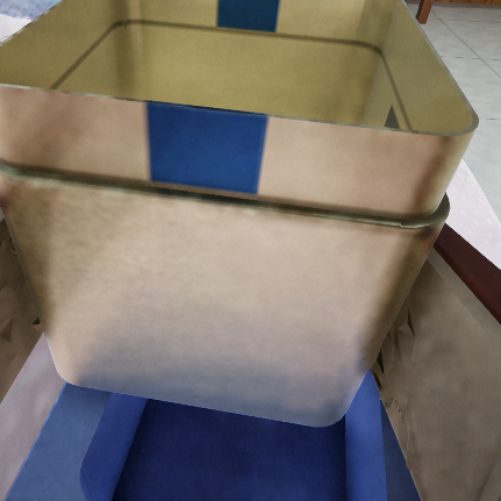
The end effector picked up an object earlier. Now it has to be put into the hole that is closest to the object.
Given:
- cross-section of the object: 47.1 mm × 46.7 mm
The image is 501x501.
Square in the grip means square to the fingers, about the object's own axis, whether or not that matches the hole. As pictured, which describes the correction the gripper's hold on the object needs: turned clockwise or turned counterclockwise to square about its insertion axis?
It needs to be turned counterclockwise.

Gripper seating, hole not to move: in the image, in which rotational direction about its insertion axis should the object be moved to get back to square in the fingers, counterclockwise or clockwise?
Counterclockwise

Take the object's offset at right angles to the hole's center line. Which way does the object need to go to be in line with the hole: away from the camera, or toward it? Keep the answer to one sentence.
It needs to go toward the camera.

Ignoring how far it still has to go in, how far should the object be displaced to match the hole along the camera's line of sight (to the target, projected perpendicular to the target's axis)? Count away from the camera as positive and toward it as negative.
-12.2 mm

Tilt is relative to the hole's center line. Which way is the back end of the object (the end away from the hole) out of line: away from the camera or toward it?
Toward it

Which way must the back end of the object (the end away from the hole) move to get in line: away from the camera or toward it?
Away from the camera

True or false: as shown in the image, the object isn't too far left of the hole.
False

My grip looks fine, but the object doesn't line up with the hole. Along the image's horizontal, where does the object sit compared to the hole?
To the left of it.

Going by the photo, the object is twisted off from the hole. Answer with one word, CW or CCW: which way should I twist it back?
CW

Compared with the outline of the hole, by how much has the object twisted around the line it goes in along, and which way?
Anticlockwise, 4°.

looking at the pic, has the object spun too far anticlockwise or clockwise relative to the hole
anticlockwise
